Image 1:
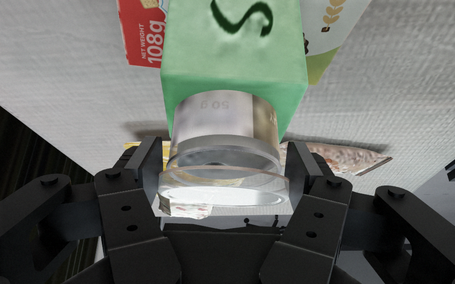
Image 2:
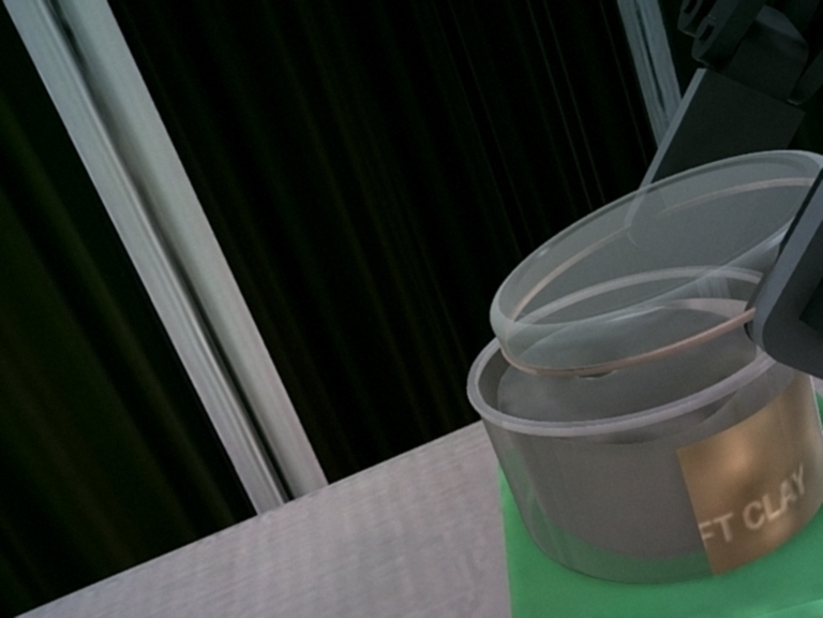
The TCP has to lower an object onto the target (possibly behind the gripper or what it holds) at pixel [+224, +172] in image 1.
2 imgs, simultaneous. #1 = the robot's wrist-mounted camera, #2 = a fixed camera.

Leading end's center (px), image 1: (224, 181)
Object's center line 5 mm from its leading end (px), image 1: (224, 192)
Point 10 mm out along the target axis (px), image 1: (223, 191)
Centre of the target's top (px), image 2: (621, 335)
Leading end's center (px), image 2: (665, 273)
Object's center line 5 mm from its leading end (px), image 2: (654, 248)
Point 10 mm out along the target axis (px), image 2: (606, 285)
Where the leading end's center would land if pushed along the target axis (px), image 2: (677, 316)
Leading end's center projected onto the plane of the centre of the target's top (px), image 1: (224, 165)
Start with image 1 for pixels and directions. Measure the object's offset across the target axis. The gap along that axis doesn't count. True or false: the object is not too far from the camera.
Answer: True
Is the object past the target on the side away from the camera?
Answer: No
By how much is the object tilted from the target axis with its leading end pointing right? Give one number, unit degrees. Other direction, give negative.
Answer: 2.2
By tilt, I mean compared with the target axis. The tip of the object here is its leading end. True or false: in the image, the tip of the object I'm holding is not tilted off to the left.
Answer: True
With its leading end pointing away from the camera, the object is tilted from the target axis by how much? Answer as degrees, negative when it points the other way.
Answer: -8.0
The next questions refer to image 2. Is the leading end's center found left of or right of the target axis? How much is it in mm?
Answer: Right, 10 mm
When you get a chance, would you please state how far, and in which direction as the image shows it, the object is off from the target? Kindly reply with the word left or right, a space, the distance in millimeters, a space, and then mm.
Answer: right 10 mm
